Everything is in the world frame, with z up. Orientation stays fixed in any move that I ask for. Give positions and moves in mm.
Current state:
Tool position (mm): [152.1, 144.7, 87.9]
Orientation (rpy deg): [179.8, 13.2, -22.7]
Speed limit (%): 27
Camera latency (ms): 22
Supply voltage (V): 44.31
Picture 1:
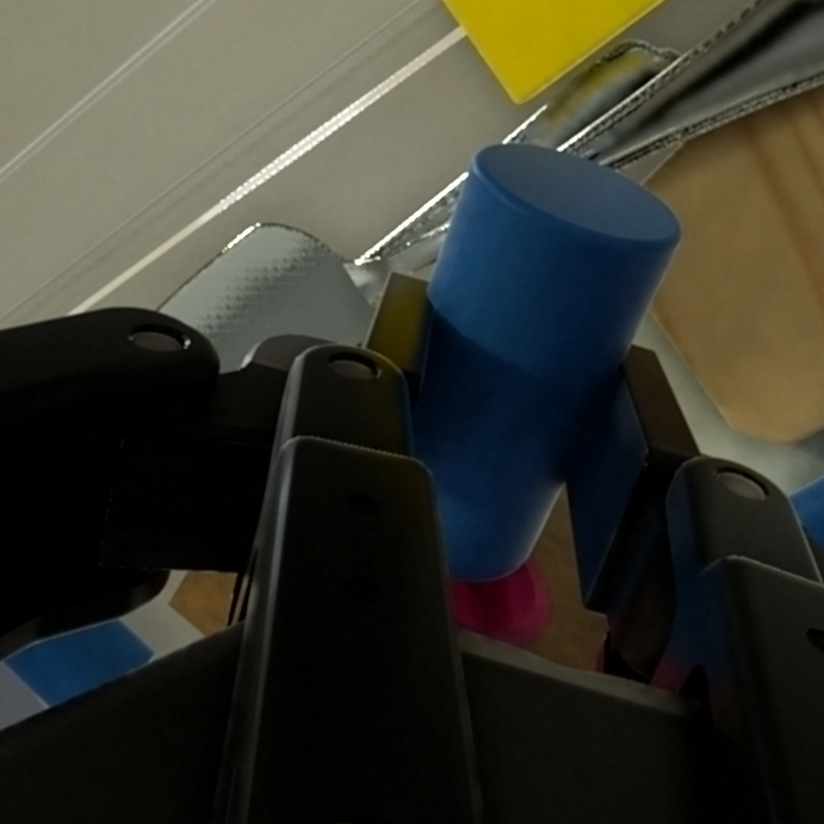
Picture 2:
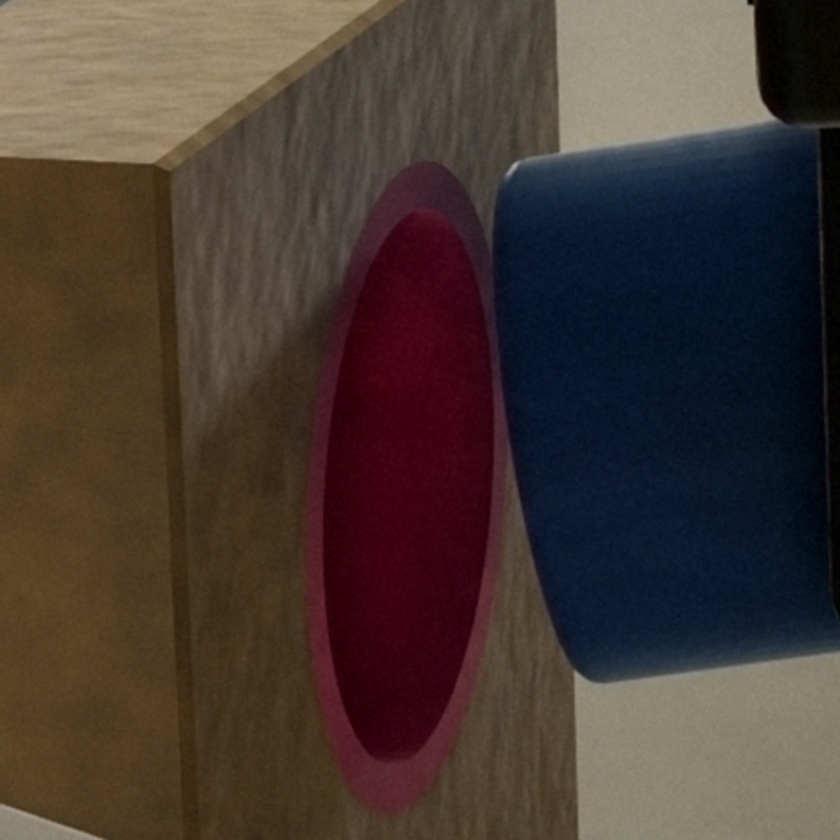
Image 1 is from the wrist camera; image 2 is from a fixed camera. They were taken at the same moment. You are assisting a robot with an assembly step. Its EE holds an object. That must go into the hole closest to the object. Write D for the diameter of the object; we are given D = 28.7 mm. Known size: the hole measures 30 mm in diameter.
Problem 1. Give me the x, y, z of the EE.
[152.1, 144.7, 87.9]
